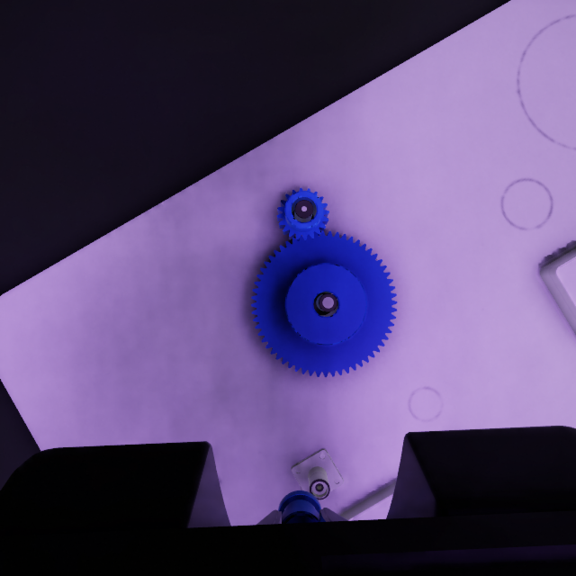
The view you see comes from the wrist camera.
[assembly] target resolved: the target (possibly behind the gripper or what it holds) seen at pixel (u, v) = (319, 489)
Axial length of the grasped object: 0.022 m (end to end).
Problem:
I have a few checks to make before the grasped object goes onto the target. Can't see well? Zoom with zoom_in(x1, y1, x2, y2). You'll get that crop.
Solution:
zoom_in(240, 420, 360, 540)
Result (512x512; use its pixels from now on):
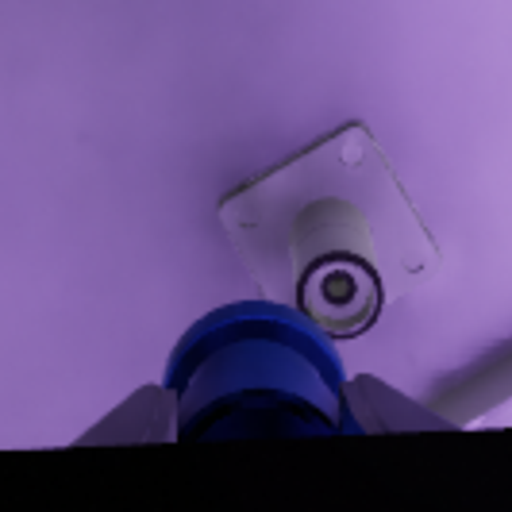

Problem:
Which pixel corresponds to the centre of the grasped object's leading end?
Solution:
(254, 391)

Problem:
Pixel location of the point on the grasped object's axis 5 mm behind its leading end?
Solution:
(256, 421)

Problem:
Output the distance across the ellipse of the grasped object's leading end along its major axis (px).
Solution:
190 px

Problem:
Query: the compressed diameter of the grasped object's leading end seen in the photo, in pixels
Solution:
186 px

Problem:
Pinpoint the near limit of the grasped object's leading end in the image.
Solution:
(243, 297)

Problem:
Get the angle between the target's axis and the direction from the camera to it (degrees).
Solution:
22 degrees

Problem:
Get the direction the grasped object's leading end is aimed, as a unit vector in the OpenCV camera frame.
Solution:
[0.00, 0.03, 1.00]

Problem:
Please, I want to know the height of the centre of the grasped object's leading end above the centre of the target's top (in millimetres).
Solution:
33.4 mm

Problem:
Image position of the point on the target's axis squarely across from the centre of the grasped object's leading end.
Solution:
(368, 468)

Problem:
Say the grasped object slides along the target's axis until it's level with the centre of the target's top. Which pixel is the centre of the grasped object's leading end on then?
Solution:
(246, 234)

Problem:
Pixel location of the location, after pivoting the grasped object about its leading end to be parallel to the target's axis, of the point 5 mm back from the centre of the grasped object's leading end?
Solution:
(255, 421)

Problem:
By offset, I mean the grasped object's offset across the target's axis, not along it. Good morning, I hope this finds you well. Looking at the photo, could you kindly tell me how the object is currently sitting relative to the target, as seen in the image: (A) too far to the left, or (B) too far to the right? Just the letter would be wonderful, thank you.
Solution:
A

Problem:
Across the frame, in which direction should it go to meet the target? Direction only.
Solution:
right

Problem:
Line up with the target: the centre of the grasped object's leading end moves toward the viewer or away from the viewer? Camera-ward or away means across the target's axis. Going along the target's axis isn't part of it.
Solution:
away

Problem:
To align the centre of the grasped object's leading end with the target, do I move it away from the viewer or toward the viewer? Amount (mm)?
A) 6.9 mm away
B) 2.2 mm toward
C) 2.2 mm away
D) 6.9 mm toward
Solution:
A

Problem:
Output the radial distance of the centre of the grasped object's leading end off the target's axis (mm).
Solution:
10.8 mm
